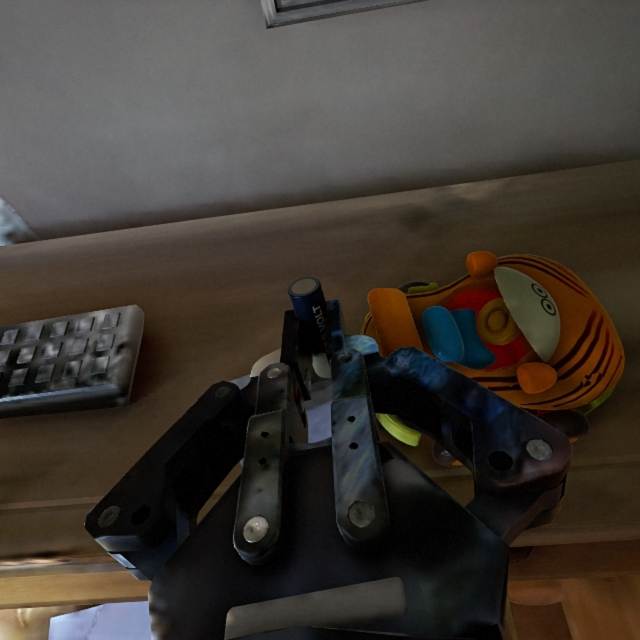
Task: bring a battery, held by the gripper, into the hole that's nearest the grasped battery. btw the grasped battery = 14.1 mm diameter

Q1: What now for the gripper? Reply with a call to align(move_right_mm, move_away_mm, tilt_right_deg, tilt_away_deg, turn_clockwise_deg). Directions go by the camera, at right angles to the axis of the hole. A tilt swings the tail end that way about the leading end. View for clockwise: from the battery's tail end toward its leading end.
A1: align(-7.1, -0.4, 2, 6, 0)

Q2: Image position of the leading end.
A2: (329, 369)

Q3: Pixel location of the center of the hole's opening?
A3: (316, 377)

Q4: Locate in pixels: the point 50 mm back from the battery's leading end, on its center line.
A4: (303, 286)

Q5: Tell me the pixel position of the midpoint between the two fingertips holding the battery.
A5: (316, 321)

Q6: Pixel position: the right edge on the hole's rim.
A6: (336, 371)

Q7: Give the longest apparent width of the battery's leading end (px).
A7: 28 px

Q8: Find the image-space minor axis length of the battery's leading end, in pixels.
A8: 20 px

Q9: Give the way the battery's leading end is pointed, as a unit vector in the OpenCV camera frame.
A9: [0.23, 0.75, 0.62]

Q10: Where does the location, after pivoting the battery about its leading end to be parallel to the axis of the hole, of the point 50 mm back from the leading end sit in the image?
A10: (305, 279)

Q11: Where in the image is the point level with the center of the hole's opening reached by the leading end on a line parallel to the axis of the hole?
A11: (330, 372)
